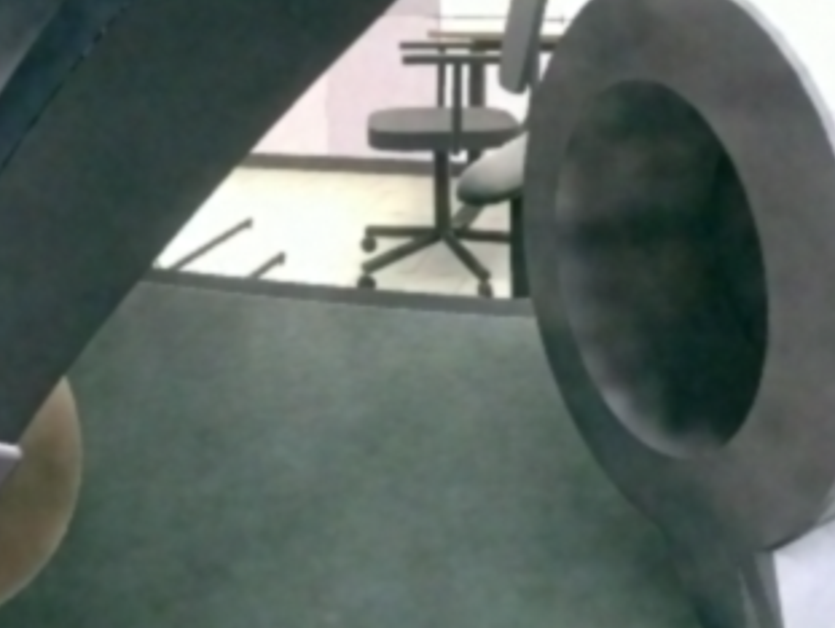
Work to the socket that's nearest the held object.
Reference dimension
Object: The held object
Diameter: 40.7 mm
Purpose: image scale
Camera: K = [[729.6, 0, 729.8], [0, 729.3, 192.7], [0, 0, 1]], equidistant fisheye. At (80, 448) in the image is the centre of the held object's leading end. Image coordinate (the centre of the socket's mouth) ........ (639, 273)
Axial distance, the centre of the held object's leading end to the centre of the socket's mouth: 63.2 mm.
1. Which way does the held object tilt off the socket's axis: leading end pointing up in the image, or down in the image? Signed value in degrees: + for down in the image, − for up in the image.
11
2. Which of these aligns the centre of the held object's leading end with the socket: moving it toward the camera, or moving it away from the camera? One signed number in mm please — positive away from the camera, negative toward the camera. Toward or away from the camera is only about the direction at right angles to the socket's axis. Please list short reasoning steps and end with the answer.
Leading end at (80, 448), socket at (639, 273)
Gap along the axis ≈ 63.2 mm
Pushed straight in, it lands at (619, 346)
Its miss has a component of 35.1 px away from the camera
Scale that way ≈ 4.15 px/mm
Offset = 35.1 / 4.15 = 8.5 mm
Final answer: -8.5
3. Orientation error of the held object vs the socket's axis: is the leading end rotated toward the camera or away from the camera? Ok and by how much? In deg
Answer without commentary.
6° away
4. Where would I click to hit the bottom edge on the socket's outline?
(681, 458)
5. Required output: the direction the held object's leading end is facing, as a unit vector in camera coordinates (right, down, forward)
[0.73, 0.12, 0.67]
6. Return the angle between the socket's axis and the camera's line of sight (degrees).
59
